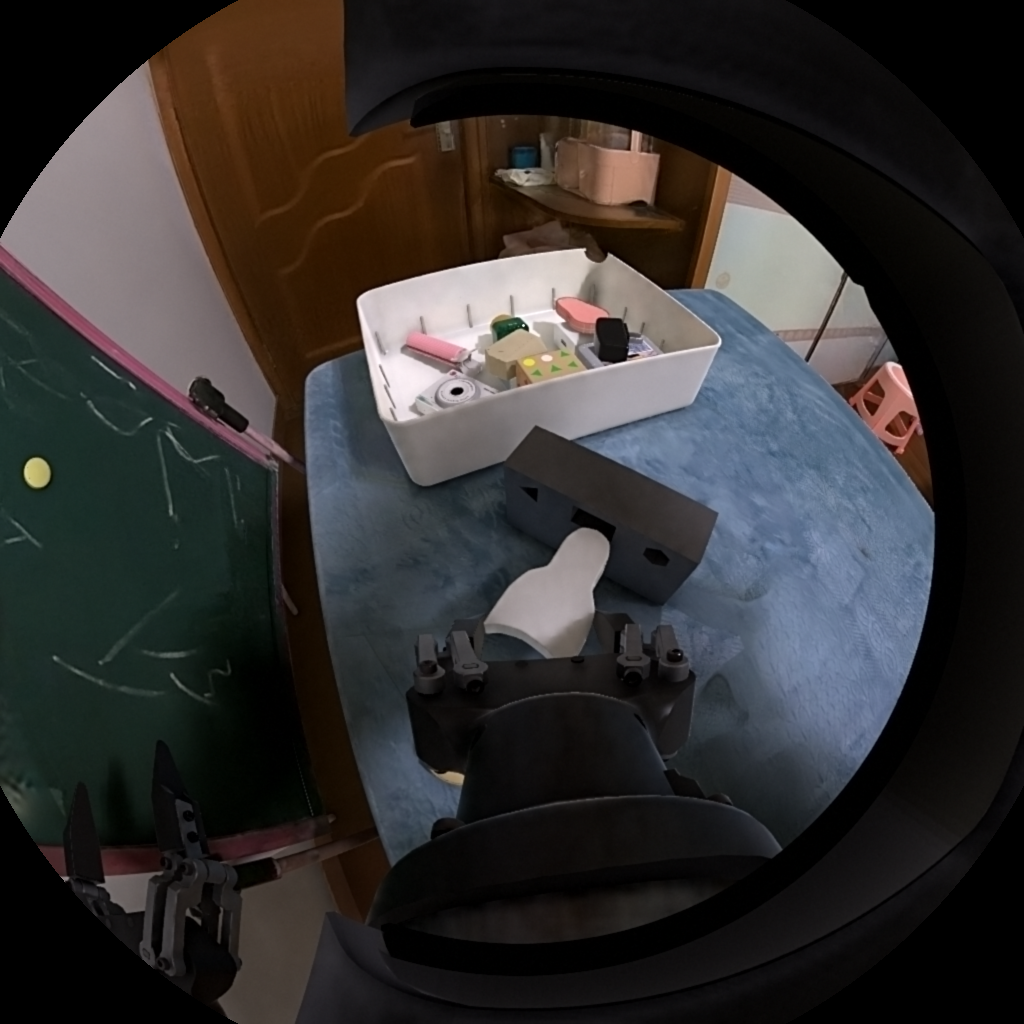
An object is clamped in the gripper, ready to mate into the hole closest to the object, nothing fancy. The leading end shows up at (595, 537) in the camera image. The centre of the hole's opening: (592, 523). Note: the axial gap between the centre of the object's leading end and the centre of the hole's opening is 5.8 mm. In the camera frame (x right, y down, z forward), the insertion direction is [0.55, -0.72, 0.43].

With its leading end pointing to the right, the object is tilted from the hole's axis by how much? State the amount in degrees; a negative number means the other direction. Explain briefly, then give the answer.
Leading end at (595, 537)
50 mm back along its center line: (556, 599)
If it were straight, that would be at (557, 600)
The difference has a component of 1.0 px to the left
At about 1.68 px/mm, that's 1.0 / 1.68 = 0.6 mm
Its tail end leans asin(0.6 / 50) = 1° that way, so its leading end points to the right
Answer: +1
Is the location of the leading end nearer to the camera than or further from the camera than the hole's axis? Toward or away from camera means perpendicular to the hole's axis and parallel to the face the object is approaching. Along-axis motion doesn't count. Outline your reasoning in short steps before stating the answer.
Leading end at (595, 537), hole at (592, 523)
Gap along the axis ≈ 5.8 mm
Pushed straight in, it lands at (599, 530)
Its miss has a component of 1.9 px further from the camera
Scale that way ≈ 0.79 px/mm
Offset = 1.9 / 0.79 = 2.4 mm
Answer: further
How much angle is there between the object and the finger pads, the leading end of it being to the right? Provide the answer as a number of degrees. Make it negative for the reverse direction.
+34
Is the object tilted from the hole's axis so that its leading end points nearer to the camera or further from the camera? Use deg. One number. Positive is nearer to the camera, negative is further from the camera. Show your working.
If it were straight, the object would be seen about 61° from end-on
It's seen about 60° from end-on
Its tail end leans 61 - 60 = 1° nearer to the camera, so its leading end points further from the camera
Answer: -1
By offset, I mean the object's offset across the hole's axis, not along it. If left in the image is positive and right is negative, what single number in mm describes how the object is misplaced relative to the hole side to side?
-6.4 mm
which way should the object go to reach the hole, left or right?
left
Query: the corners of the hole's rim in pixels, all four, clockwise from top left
(572, 504), (616, 527), (610, 542), (570, 521)
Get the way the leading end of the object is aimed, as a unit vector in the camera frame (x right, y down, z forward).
[0.55, -0.70, 0.45]
